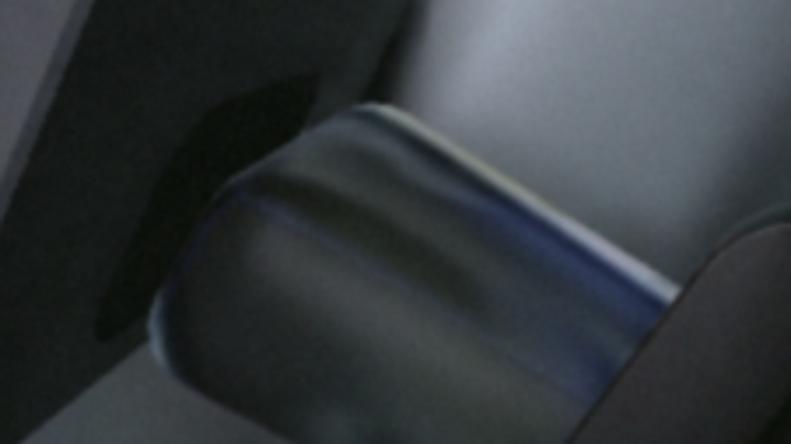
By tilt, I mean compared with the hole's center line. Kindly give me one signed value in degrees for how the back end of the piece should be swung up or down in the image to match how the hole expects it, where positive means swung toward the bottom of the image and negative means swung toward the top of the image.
-5°
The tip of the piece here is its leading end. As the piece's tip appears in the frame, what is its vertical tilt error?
Tip tilted up
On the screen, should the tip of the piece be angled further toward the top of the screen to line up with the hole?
No
